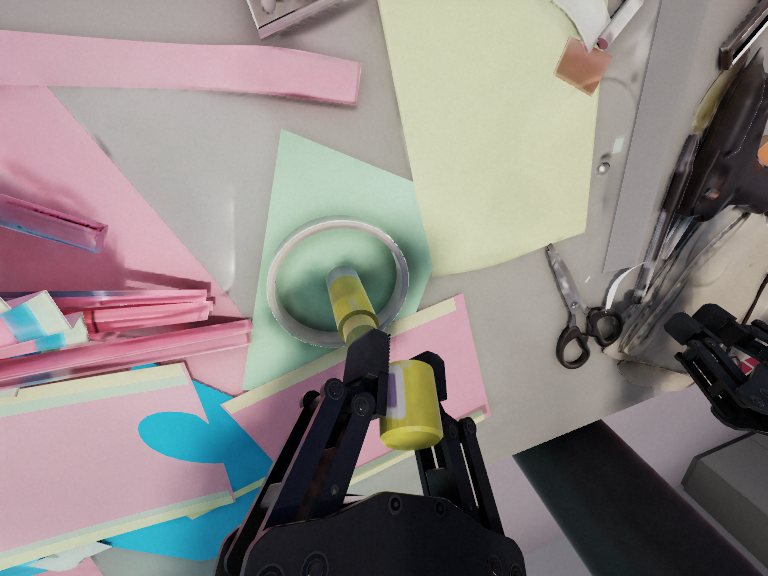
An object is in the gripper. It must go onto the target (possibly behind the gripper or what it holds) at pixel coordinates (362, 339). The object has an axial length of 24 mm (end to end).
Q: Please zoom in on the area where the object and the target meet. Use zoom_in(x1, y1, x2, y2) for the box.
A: zoom_in(310, 260, 560, 510)
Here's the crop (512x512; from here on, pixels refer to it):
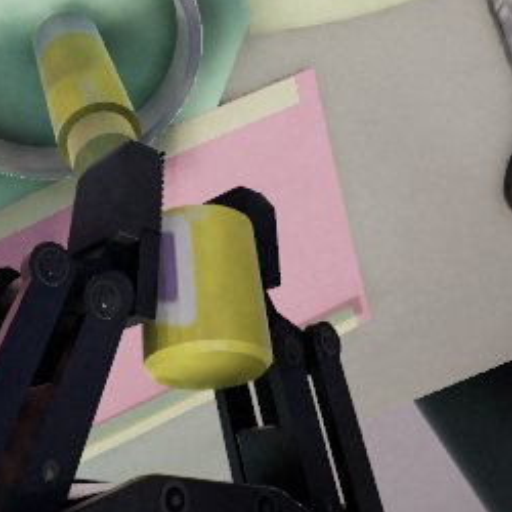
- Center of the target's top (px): (108, 162)
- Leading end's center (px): (195, 233)
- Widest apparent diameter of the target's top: 72 px
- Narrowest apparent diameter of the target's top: 56 px
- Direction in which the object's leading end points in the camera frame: [-0.04, -0.73, 0.68]
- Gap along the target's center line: 35 mm
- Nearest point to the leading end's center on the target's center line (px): (146, 273)
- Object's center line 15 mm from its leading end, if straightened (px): (224, 295)
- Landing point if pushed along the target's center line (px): (147, 129)
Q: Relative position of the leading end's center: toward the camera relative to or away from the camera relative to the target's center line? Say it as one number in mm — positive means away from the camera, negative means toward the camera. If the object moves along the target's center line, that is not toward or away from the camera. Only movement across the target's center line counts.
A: -5
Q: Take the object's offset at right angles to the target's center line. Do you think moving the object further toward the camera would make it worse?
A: Yes
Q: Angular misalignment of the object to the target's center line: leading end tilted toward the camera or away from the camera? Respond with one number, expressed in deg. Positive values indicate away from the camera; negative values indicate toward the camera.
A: -15
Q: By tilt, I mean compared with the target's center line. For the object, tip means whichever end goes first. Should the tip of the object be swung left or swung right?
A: It should be swung left.
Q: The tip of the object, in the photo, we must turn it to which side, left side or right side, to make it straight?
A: left
